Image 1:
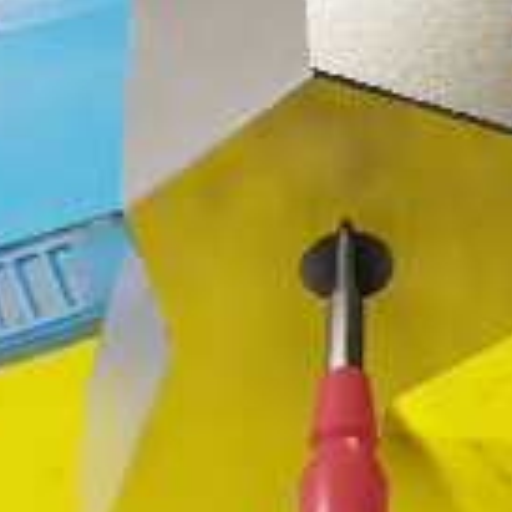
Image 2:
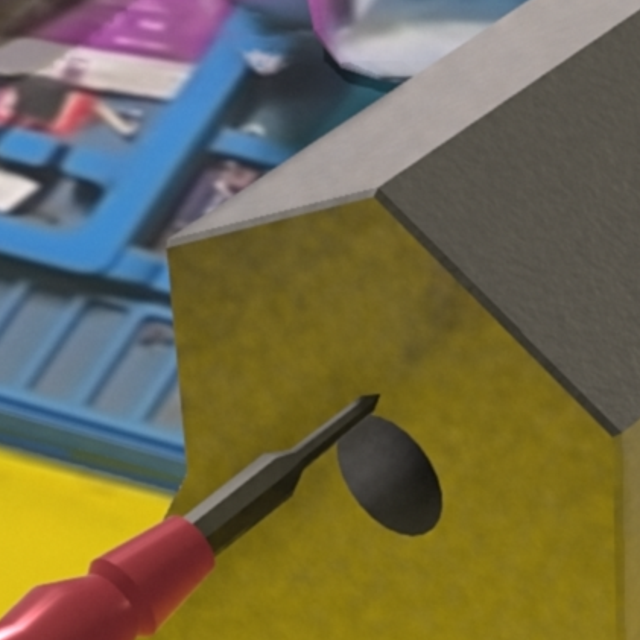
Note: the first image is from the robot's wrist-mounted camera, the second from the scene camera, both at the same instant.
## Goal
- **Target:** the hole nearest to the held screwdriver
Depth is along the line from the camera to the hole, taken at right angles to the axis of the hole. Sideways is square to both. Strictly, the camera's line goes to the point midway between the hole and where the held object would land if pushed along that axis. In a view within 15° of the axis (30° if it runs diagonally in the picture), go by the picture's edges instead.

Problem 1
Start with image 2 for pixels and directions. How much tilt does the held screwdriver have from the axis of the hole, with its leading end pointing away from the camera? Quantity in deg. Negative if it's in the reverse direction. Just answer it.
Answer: -10.0

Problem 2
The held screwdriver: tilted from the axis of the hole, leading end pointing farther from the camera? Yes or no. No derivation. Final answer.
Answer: no

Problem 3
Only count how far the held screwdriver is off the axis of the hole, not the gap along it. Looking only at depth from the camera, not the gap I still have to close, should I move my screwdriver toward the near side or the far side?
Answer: Toward the far side.

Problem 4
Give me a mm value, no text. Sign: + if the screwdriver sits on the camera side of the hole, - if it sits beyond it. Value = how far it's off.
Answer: 7.2

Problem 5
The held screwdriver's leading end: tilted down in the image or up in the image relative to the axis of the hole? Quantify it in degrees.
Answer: up, 2.1°

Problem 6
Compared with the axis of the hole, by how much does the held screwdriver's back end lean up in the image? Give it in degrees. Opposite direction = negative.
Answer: -2.1
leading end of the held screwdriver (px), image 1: (346, 214)
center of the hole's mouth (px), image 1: (346, 267)
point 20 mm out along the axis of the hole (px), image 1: (359, 407)
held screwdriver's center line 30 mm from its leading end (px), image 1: (343, 471)
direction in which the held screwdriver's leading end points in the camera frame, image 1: [0.02, -0.91, 0.41]
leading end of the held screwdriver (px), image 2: (381, 393)
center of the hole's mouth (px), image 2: (389, 475)
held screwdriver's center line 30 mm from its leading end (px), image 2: (92, 621)
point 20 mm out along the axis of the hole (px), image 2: (216, 603)
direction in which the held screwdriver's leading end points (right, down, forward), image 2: [0.70, -0.58, 0.42]
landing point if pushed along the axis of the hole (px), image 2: (394, 384)
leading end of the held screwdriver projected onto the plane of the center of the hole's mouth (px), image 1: (345, 204)

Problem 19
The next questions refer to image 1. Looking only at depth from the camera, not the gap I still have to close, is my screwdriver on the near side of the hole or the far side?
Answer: It's on the near side.

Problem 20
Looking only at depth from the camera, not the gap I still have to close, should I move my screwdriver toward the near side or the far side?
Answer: Toward the far side.
